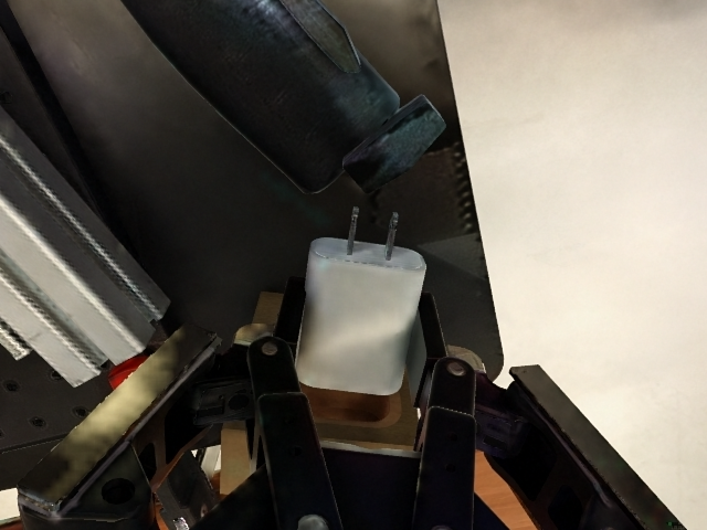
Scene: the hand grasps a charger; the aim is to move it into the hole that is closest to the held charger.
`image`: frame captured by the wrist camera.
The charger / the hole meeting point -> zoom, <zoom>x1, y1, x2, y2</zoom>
<zoom>160, 150, 470, 460</zoom>
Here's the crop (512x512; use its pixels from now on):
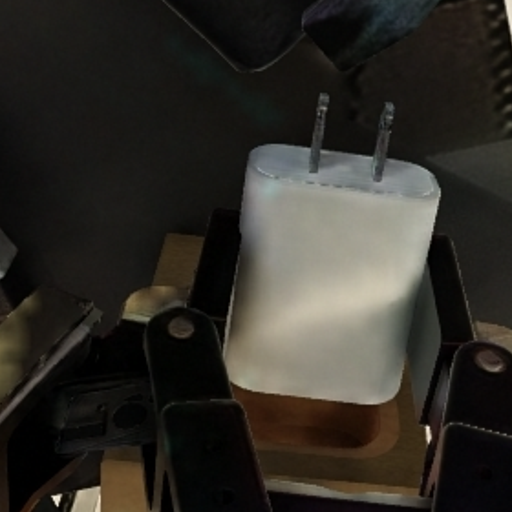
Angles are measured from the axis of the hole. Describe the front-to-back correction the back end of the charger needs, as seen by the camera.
Leaning toward the camera
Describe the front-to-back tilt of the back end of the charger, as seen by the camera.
Leaning away from the camera
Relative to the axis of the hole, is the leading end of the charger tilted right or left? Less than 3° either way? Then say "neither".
neither
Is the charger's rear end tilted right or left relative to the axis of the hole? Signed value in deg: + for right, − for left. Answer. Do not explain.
1
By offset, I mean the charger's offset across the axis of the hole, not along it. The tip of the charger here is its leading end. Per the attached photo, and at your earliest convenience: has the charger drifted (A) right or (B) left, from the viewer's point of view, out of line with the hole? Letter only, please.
A
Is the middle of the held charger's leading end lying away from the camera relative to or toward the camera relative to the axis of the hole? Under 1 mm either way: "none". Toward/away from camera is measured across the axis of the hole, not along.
Toward
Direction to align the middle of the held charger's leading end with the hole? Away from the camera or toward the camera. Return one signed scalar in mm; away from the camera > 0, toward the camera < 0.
4.0
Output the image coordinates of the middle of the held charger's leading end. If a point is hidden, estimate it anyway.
(310, 369)
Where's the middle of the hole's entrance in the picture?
(294, 406)
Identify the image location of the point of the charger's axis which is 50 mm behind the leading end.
(346, 157)
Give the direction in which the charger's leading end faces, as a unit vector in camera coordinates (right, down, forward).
[-0.15, 0.92, 0.36]
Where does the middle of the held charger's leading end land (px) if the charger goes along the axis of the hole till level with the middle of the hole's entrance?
(302, 419)
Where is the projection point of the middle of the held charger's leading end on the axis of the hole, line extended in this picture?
(302, 356)
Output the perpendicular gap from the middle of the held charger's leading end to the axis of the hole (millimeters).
4.6 mm
